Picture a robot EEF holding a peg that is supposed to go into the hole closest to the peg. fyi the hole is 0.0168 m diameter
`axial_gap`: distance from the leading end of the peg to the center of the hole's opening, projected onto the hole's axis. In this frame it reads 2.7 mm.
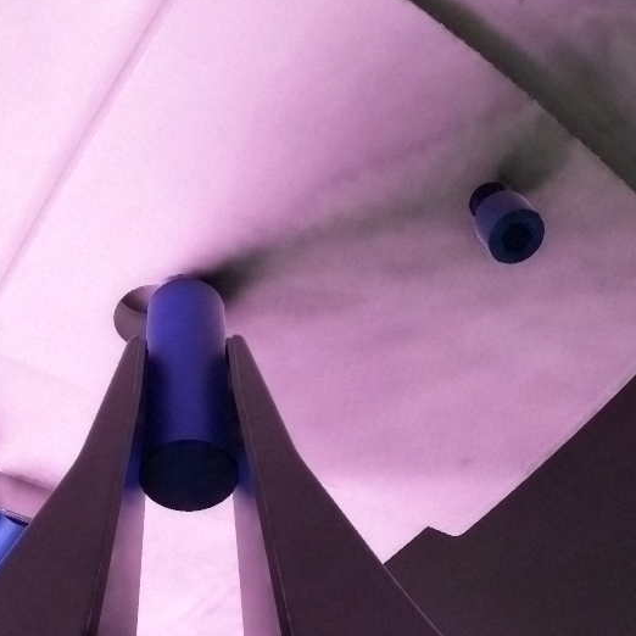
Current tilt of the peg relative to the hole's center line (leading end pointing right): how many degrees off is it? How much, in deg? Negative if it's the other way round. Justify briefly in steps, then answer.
Leading end at [185, 310]
30 mm back along its center line: [187, 402]
If it were straight, that would be at [197, 409]
The difference has a component of 9.4 px left
At about 5.76 px/mm, that's 9.4 / 5.76 = 1.6 mm
Its rear end leans asin(1.6 / 30) = 3° that way, so its leading end points right
Answer: 3

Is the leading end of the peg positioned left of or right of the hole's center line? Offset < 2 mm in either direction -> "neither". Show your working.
Leading end at [185, 310], hole at [154, 318]
Gap along the axis ≈ 2.7 mm
Pushed straight in, it lands at [185, 302]
Its miss has a component of 31.9 px right
Scale that way ≈ 4.8 px/mm
Offset = 31.9 / 4.8 = 6.6 mm
Answer: Right

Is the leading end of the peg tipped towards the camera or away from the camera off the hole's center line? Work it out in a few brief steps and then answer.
If it were straight, the peg would be seen about 35° from end-on
It's seen about 32° from end-on
Its rear end leans 35 - 32 = 3° towards the camera, so its leading end points away from the camera
Answer: Away

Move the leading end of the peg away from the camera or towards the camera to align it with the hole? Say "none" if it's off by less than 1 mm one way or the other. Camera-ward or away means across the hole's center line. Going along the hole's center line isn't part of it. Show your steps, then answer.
Leading end at [185, 310], hole at [154, 318]
Gap along the axis ≈ 2.7 mm
Pushed straight in, it lands at [185, 302]
Its miss has a component of 13.1 px towards the camera
Scale that way ≈ 3.92 px/mm
Offset = 13.1 / 3.92 = 3.3 mm
Answer: Away

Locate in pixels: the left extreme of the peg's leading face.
[147, 312]

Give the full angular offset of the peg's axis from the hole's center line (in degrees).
5°
